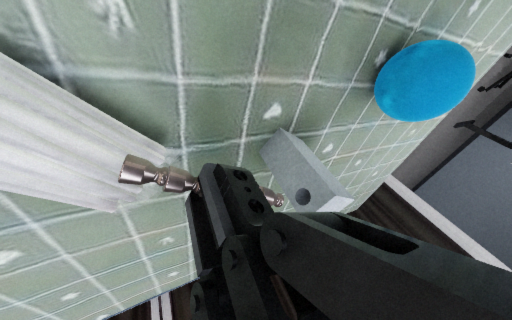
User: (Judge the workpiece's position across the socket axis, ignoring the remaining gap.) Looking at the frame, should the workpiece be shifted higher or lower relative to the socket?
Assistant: Higher
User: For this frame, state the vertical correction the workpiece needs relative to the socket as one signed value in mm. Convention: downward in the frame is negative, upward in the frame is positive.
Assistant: +4 mm
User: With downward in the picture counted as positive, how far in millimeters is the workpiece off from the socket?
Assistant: +4 mm
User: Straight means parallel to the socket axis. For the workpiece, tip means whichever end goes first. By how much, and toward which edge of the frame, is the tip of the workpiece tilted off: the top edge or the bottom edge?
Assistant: 4° toward the bottom edge
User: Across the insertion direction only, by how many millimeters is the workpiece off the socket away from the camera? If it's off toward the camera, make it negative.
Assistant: -1 mm
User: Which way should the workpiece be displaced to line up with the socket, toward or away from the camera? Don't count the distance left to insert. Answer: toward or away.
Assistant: away
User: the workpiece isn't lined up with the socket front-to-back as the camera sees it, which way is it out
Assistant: forward, toward the camera
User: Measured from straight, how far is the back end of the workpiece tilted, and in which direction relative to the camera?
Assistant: 15°, away from the camera
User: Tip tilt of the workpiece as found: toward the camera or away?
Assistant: As found, the tip is tilted 15° toward the camera.
